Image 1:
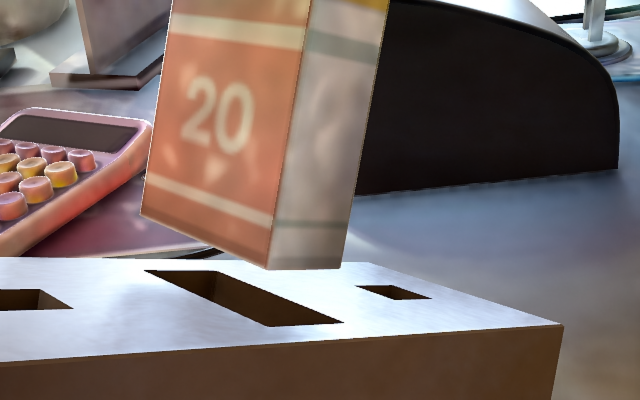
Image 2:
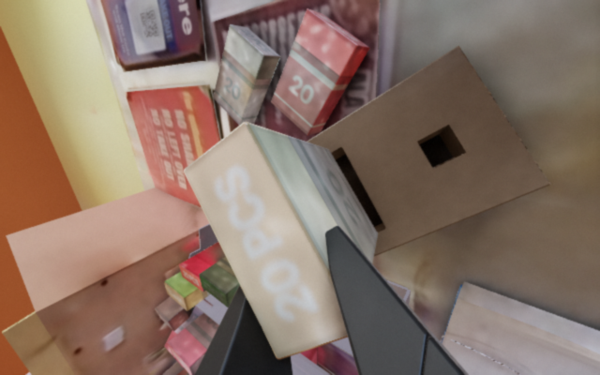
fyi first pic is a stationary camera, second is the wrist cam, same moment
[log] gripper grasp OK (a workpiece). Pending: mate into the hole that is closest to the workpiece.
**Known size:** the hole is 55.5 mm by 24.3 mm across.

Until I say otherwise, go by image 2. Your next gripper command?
Swing the workpiece's back end 2.4 degrees toward the top of the picture, pivoting on its leading end. Shift the workpiece 3.4 mm right and 2.0 mm toward the top of the picture. Then guide it straight in.
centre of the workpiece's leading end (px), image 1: (234, 240)
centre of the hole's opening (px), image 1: (238, 295)
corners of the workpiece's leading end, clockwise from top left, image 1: (137, 215), (209, 217), (342, 269), (267, 271)
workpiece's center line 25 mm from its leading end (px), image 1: (251, 142)
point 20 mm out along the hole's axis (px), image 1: (250, 218)
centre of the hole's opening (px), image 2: (345, 195)
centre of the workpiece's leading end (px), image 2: (334, 200)
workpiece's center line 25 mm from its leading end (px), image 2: (323, 206)
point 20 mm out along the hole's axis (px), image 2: (338, 197)
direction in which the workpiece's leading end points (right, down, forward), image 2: [0.34, -0.07, 0.94]
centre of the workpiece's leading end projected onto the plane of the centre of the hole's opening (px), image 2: (339, 198)
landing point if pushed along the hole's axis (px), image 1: (226, 295)
